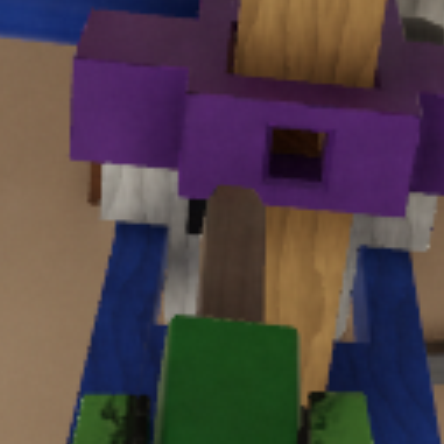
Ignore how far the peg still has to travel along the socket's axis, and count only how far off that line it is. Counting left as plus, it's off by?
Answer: 9.2 mm

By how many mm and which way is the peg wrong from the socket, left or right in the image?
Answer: 9.2 mm left

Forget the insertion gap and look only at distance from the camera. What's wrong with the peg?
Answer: Too close to the camera.

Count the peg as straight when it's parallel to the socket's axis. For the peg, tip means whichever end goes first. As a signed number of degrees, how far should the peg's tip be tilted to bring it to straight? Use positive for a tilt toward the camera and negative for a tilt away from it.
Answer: -15°

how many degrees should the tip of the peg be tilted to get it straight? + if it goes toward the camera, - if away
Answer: -15°

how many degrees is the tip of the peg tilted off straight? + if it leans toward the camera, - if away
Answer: +15°
